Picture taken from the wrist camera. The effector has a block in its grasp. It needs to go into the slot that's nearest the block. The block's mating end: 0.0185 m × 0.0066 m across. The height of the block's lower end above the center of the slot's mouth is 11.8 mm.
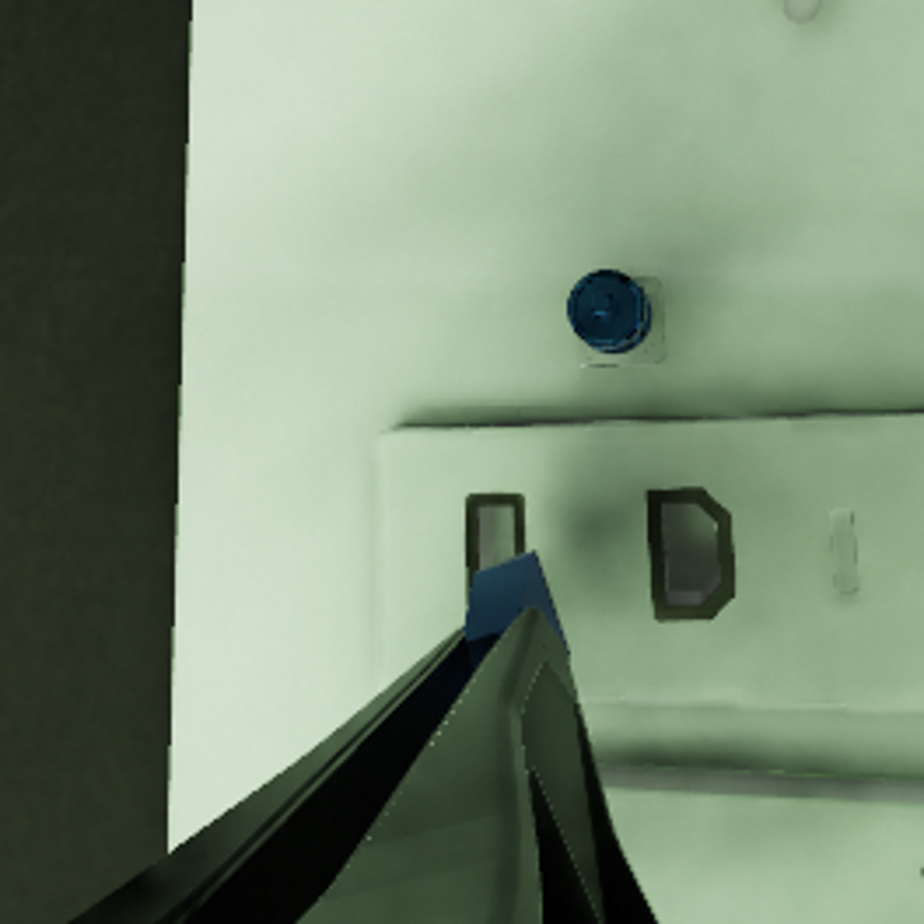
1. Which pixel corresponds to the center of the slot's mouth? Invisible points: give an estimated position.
[496, 557]
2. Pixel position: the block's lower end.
[535, 606]
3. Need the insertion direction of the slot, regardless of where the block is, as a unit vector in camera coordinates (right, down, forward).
[0.19, 0.13, 0.97]
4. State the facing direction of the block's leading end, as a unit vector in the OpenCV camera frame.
[0.19, 0.07, 0.98]
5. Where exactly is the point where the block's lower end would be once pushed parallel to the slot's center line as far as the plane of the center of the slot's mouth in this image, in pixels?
[548, 589]
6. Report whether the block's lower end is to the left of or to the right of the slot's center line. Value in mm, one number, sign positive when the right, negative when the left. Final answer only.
+10.2
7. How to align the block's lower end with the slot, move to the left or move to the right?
left
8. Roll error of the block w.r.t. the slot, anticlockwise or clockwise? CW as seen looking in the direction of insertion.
anticlockwise
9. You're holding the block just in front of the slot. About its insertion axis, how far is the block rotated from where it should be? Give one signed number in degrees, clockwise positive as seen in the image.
-17°
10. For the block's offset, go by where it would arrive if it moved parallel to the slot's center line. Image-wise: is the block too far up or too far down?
Too far down
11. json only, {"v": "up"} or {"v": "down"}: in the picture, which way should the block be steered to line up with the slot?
{"v": "up"}
